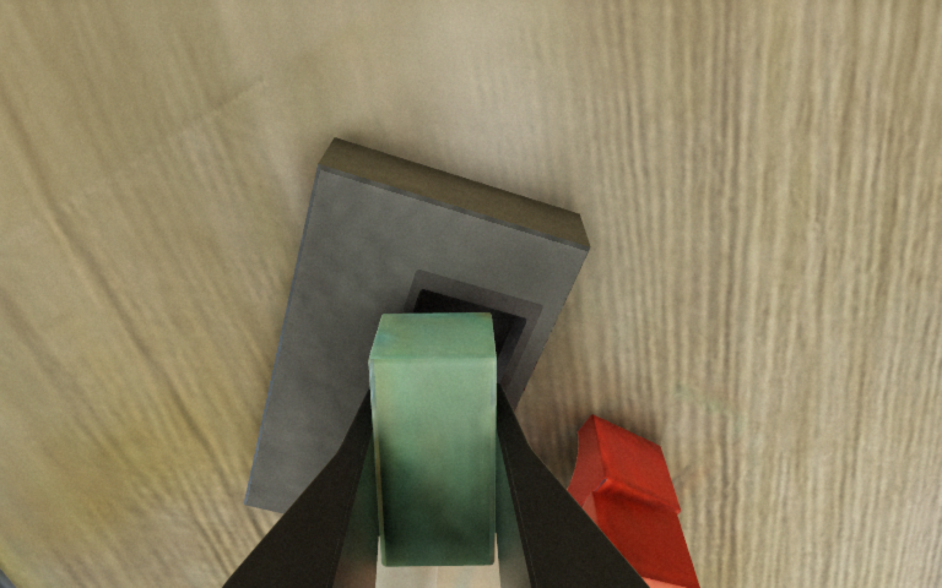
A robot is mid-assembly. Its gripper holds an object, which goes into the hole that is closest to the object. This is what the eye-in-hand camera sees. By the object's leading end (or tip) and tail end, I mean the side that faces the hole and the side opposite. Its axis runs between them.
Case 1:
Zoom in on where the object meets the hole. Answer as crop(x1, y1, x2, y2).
crop(290, 230, 610, 550)
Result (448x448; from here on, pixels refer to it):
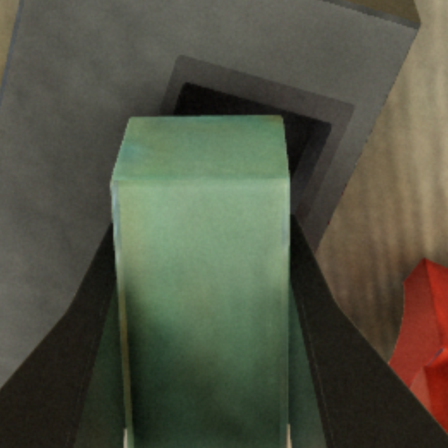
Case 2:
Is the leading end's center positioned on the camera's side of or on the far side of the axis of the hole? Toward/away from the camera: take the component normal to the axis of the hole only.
Far side
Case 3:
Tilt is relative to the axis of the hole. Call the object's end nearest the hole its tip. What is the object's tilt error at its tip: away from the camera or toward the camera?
The tip is off by 11° away from the camera.
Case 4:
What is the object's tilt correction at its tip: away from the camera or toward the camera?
The tip needs 11° toward the camera.
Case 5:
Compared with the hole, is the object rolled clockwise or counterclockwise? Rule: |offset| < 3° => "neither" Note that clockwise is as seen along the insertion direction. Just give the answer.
Counterclockwise
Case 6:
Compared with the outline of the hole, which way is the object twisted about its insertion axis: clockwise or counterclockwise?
It's twisted counterclockwise.
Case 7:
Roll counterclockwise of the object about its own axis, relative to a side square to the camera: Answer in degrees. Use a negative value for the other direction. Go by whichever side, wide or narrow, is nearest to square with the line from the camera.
5
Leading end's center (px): (209, 253)
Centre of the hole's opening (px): (214, 221)
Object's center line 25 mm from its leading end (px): (204, 323)
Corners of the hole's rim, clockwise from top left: (183, 81), (333, 124), (239, 339), (108, 307)
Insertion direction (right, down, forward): [0.01, -0.50, 0.86]
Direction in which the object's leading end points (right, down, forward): [-0.01, -0.33, 0.94]
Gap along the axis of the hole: 9.0 mm
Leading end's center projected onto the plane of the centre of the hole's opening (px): (211, 225)
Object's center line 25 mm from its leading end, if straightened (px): (202, 344)
